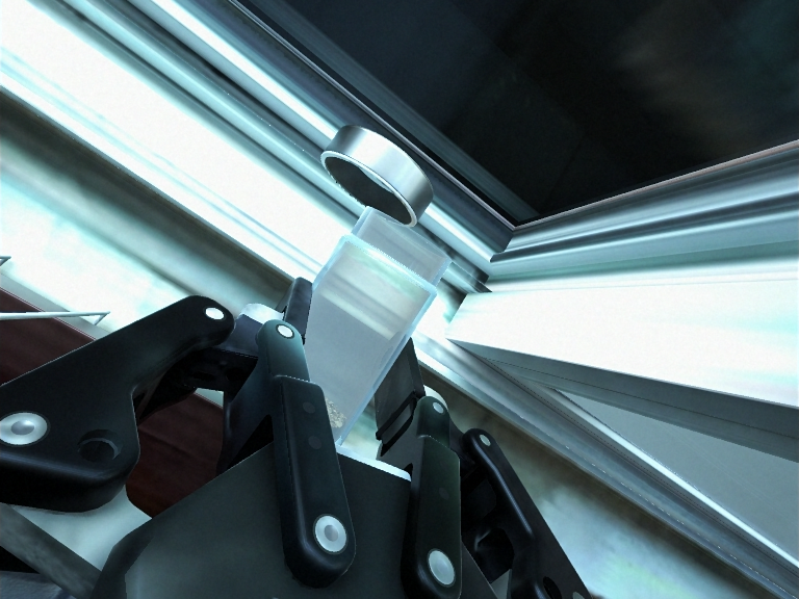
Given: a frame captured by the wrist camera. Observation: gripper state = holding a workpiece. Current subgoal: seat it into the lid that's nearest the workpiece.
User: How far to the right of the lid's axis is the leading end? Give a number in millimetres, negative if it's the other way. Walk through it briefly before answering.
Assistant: Leading end at (409, 234), lid at (368, 192)
Gap along the axis ≈ 5.3 mm
Pushed straight in, it lands at (416, 223)
Its miss has a component of 57.3 px to the right
Scale that way ≈ 2.61 px/mm
Offset = 57.3 / 2.61 = 22.0 mm
=> 22.0

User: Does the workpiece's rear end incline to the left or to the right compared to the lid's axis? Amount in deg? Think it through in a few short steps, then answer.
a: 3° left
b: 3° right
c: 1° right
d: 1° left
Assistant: Leading end at (409, 234)
50 mm back along its center line: (341, 344)
If it were straight, that would be at (335, 344)
The difference has a component of 6.0 px to the right
At about 2.64 px/mm, that's 6.0 / 2.64 = 2.3 mm
Its rear end leans asin(2.3 / 50) = 3° that way, so its leading end points to the left
=> b

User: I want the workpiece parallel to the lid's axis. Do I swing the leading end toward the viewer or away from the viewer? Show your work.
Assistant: If it were straight, the workpiece would be seen about 75° from end-on
It's seen about 84° from end-on
Its rear end leans 84 - 75 = 9° away from the viewer, so its leading end points toward the viewer
=> Away

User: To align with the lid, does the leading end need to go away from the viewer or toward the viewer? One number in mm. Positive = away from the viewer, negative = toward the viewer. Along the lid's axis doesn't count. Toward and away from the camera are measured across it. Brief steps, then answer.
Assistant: Leading end at (409, 234), lid at (368, 192)
Gap along the axis ≈ 5.3 mm
Pushed straight in, it lands at (416, 223)
Its miss has a component of 3.6 px toward the viewer
Scale that way ≈ 0.73 px/mm
Offset = 3.6 / 0.73 = 4.9 mm
=> 4.9

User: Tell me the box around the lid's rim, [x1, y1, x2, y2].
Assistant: [324, 156, 411, 224]

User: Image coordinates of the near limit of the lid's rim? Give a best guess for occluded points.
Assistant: (374, 176)

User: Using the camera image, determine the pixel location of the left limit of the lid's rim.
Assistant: (324, 161)

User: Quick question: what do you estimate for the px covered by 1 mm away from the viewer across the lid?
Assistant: 0.7

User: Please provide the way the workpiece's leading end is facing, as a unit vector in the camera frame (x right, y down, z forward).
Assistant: [0.53, -0.85, -0.04]

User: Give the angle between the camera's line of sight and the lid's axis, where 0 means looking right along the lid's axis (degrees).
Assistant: 74°

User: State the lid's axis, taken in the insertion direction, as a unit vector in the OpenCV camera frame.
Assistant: [0.55, -0.83, 0.11]
